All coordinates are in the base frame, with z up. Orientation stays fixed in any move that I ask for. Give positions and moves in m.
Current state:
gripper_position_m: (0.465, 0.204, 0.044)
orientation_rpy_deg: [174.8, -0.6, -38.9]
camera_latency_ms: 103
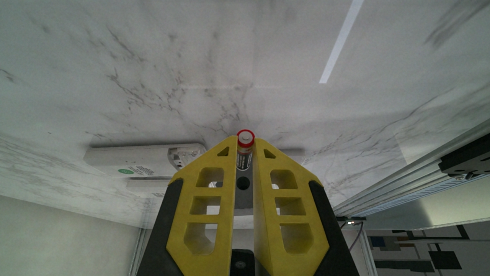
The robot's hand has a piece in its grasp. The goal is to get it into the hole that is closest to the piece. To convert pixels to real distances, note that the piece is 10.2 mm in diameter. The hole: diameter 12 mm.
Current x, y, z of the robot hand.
(0.465, 0.204, 0.044)
